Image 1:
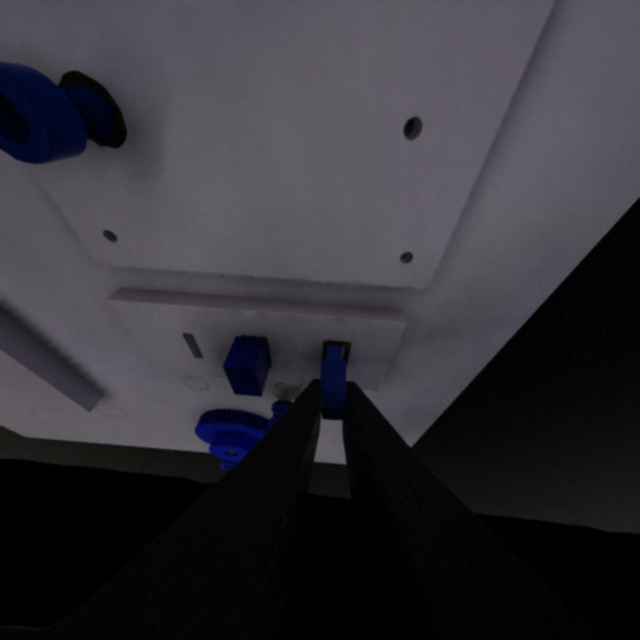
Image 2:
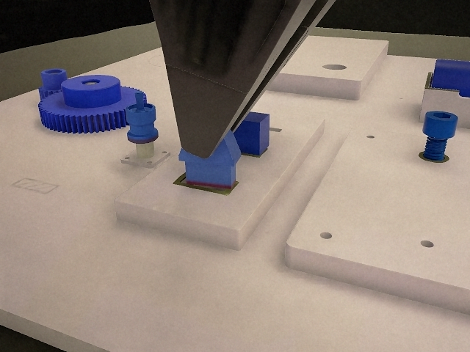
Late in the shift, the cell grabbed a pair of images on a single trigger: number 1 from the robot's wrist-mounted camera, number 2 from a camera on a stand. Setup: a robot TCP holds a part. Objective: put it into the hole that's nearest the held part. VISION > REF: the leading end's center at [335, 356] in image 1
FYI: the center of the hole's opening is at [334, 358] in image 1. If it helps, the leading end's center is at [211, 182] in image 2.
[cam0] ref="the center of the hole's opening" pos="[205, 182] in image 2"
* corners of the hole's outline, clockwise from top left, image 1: [328, 344], [345, 345], [340, 371], [325, 370]
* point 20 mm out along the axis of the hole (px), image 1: [334, 400]
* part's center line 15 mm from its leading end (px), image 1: [334, 386]
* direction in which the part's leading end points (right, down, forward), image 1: [0.07, -0.69, 0.72]
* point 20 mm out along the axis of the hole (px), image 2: [203, 134]
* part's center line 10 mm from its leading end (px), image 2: [210, 158]
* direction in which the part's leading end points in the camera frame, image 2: [0.02, 0.90, 0.44]
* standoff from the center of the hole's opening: 0.5 mm
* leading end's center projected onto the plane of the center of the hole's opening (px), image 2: [211, 183]
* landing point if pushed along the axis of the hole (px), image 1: [335, 355]

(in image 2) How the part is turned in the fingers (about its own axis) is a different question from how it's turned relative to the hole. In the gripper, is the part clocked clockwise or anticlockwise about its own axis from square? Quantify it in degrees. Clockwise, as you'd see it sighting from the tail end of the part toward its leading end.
7° anticlockwise

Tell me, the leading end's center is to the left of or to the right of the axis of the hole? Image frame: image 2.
right

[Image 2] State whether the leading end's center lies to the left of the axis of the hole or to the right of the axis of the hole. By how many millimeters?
2.3 mm right

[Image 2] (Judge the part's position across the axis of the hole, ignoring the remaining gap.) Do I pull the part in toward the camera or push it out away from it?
Push it out away from the camera, 1.1 mm.

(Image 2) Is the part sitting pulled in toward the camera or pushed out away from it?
Pulled in toward the camera, 1.1 mm.

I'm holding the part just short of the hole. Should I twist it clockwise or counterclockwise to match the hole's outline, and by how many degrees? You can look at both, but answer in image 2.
Clockwise, 8 degrees.

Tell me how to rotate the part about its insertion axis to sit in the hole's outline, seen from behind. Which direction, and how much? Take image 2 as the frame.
Clockwise, 8 degrees
